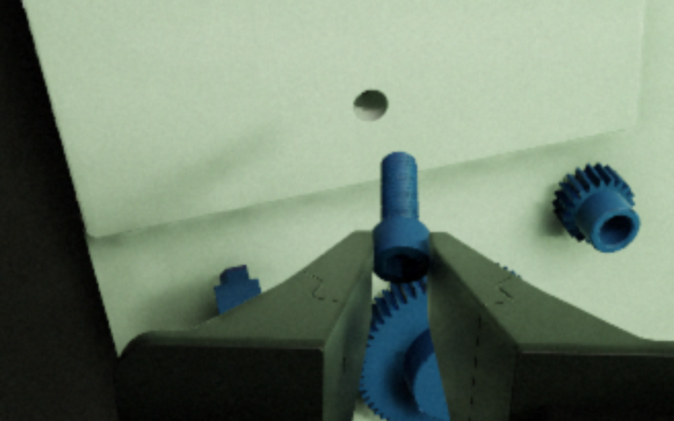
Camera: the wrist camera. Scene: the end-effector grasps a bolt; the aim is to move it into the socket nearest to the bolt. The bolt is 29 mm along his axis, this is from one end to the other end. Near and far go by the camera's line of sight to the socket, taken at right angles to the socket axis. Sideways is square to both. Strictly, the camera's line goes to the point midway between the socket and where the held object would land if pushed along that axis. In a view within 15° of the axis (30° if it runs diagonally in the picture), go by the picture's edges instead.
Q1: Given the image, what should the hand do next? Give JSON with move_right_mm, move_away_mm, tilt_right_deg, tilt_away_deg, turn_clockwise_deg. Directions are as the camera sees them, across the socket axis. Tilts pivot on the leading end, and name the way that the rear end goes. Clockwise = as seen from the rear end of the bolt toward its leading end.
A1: {"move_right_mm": 0.7, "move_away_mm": 3.2, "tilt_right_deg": 19, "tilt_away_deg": -9, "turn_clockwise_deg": 0}
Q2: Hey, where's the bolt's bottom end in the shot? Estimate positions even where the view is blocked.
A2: (398, 164)
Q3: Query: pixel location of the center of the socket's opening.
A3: (370, 106)
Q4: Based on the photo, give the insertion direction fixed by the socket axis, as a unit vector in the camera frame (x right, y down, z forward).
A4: [-0.26, -0.49, 0.83]
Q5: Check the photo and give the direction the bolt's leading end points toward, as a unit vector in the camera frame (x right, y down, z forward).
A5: [-0.01, -0.72, 0.69]
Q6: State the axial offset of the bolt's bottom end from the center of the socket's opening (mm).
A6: 34 mm
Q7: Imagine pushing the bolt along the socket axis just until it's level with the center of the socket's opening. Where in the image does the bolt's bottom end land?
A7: (362, 97)
